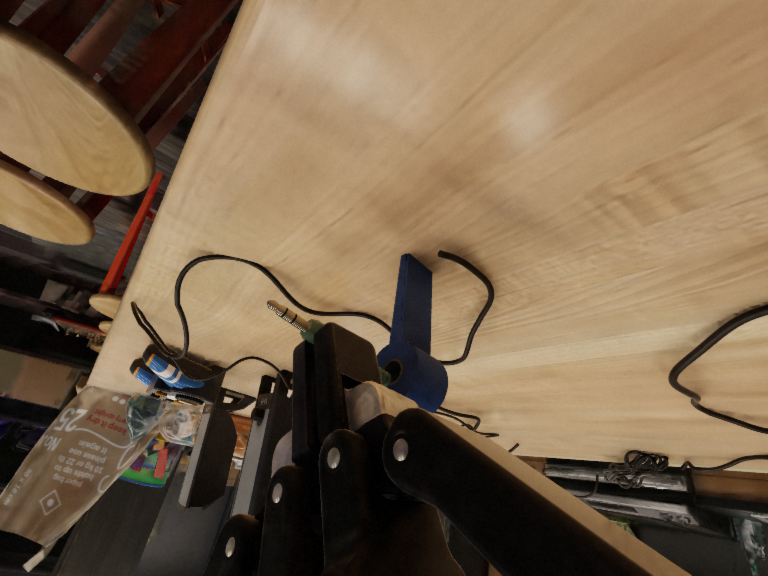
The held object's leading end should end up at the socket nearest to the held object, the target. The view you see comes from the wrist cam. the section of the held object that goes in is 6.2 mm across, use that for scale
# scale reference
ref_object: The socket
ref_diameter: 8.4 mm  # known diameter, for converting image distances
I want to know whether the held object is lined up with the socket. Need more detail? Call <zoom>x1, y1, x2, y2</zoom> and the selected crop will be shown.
<zoom>350, 340, 450, 440</zoom>
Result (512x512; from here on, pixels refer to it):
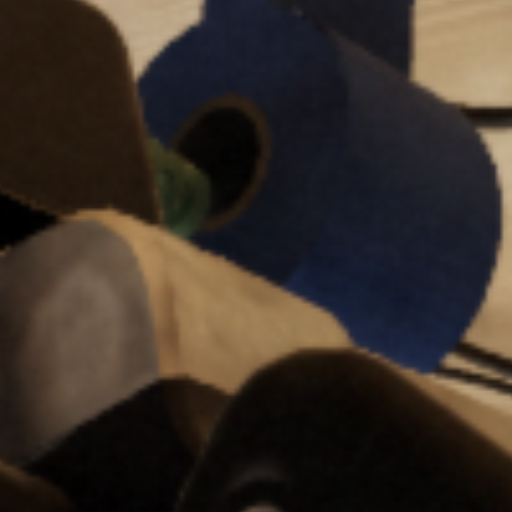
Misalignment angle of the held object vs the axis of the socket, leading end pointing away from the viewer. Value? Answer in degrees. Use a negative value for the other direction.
-8
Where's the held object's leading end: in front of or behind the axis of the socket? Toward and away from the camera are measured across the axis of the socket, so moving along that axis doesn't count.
In front
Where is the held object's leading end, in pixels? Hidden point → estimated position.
(183,209)
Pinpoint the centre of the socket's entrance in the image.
(214,162)
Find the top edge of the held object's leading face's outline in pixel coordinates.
(204,173)
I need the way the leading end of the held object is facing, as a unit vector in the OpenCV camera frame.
[0.69, 0.57, 0.45]
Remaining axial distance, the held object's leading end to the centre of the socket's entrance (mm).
2 mm
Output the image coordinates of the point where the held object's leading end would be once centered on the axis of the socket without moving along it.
(192,151)
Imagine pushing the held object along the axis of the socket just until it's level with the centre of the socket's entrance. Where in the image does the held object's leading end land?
(205,220)
